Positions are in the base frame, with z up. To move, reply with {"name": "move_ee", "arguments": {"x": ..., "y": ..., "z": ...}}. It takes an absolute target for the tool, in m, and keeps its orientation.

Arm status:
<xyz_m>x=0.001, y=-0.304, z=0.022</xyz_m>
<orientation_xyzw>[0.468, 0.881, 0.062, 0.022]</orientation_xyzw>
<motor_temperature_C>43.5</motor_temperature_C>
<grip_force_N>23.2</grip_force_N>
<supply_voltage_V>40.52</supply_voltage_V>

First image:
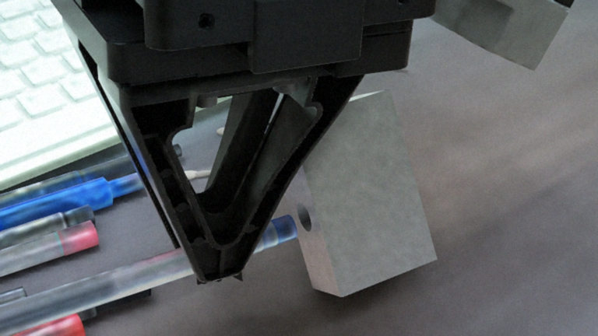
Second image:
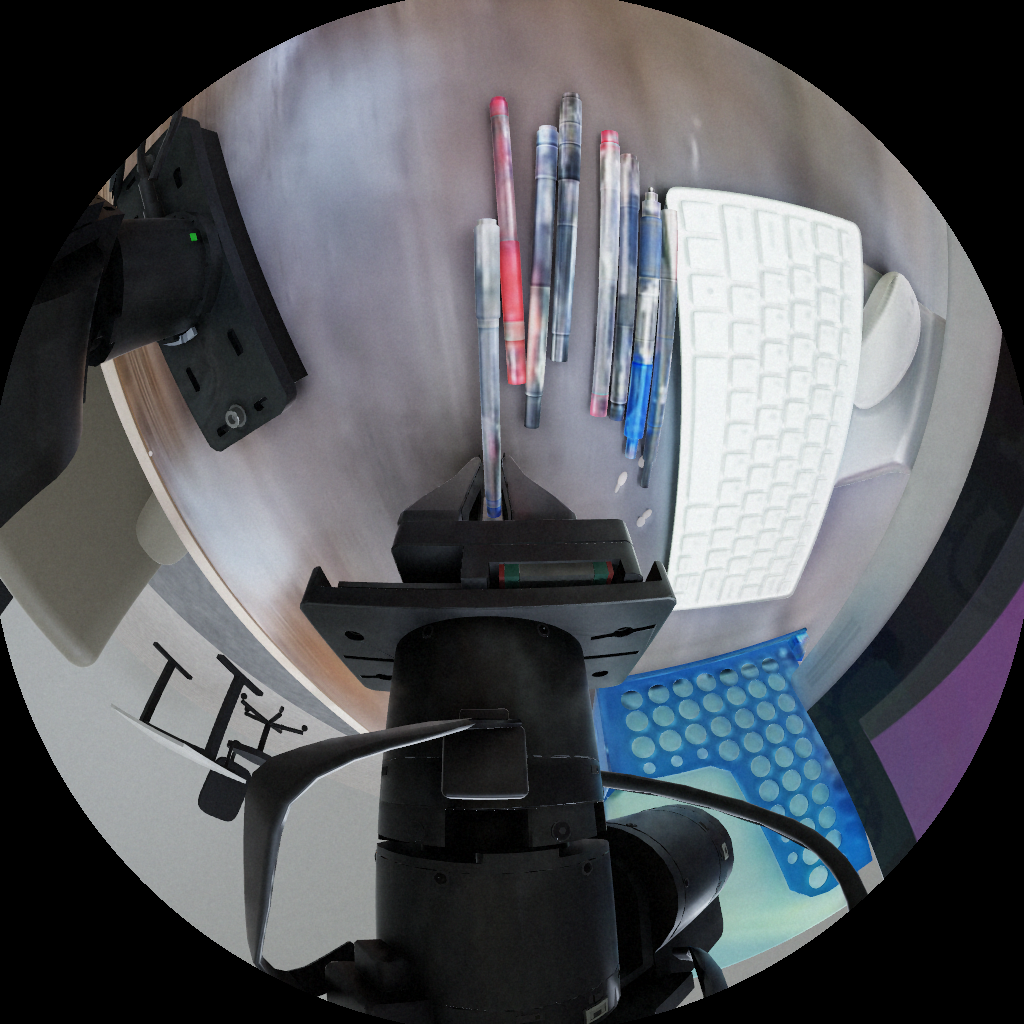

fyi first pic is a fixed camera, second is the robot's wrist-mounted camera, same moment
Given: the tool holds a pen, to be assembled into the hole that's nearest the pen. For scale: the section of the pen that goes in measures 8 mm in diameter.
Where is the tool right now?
x=0.001, y=-0.304, z=0.022
